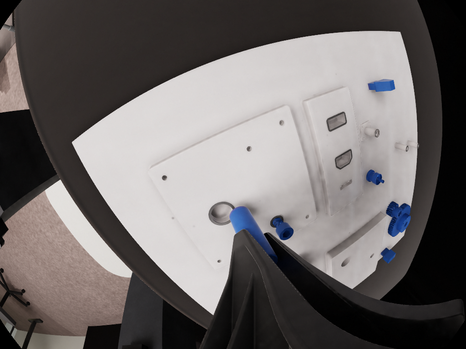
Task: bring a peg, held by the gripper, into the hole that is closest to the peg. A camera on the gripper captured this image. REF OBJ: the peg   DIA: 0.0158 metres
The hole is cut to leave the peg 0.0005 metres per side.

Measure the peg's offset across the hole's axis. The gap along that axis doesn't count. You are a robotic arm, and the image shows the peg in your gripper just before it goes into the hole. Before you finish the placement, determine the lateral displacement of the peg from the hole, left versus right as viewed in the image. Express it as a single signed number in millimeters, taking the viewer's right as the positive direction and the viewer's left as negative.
+11.8 mm

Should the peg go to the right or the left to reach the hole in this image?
The left

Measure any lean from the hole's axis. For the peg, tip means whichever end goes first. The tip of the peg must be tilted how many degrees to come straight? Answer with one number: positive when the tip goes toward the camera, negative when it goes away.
-4.8°

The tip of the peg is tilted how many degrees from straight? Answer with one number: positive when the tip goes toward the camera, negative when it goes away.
+4.8°
